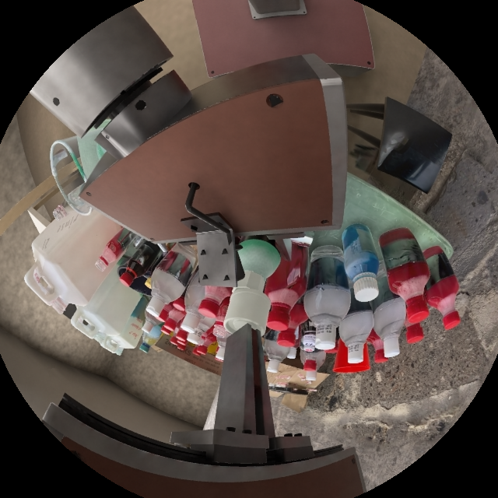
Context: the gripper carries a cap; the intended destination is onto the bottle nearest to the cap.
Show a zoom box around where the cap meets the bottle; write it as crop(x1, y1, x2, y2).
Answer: crop(210, 250, 310, 350)
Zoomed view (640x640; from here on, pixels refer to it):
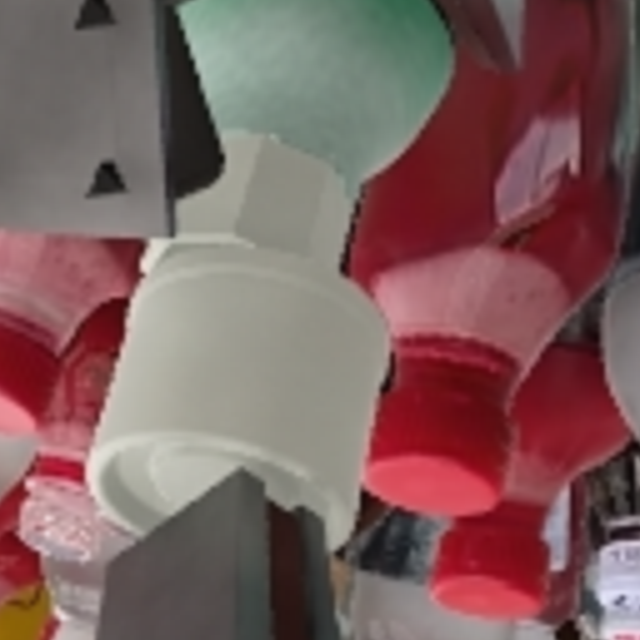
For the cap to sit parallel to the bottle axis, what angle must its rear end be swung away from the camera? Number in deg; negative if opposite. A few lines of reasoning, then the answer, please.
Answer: If it were straight, the cap would be seen about 61° from end-on
It's seen about 53° from end-on
Its rear end leans 61 - 53 = 8° towards the camera, so its leading end points away from the camera
Final answer: +8
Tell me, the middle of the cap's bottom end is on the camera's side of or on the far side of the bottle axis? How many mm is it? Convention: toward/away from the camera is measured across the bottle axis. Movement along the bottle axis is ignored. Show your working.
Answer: Leading end at (262, 323), bottle at (232, 288)
Gap along the axis ≈ 10.7 mm
Pushed straight on, it lands at (283, 252)
Its miss has a component of 48.5 px towards the camera
Scale that way ≈ 3.95 px/mm
Offset = 48.5 / 3.95 = 12.3 mm
Final answer: camera's side, 12.3 mm
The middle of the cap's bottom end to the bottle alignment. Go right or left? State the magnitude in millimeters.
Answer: left, 4.9 mm
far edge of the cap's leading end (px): (240, 390)
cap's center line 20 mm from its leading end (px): (228, 462)
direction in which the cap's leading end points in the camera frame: [0.19, -0.59, 0.79]
